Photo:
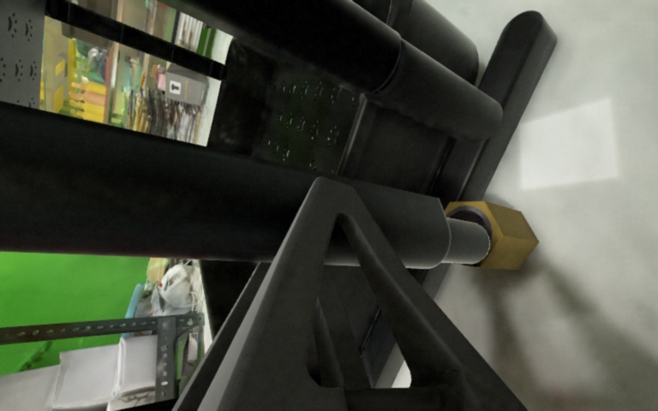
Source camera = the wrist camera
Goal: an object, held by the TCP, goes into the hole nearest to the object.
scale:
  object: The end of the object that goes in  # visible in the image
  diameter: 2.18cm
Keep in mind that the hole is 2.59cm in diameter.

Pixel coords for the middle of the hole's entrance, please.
(463, 232)
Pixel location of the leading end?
(470, 242)
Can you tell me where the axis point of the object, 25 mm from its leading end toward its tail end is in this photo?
(437, 239)
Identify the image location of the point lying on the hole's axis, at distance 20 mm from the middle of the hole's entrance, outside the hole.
(442, 229)
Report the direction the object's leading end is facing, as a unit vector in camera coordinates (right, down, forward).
[0.86, 0.14, 0.48]
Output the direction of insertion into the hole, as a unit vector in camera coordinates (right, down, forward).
[0.83, 0.15, 0.54]
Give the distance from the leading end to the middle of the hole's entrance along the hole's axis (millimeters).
9
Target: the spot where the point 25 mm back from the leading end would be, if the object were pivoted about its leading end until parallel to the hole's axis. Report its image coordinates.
(440, 239)
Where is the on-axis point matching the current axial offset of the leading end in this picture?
(454, 231)
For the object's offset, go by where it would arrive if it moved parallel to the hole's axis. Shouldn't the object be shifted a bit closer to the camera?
No
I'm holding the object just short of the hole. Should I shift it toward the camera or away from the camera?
I should shift it away from the camera.
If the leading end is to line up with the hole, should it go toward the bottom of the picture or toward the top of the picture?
up
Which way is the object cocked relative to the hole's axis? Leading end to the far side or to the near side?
near side
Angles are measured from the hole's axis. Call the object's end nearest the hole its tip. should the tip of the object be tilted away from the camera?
yes
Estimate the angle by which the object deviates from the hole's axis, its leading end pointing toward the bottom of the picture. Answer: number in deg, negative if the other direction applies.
-1
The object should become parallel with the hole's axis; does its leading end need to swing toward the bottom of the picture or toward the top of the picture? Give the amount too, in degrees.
1° down
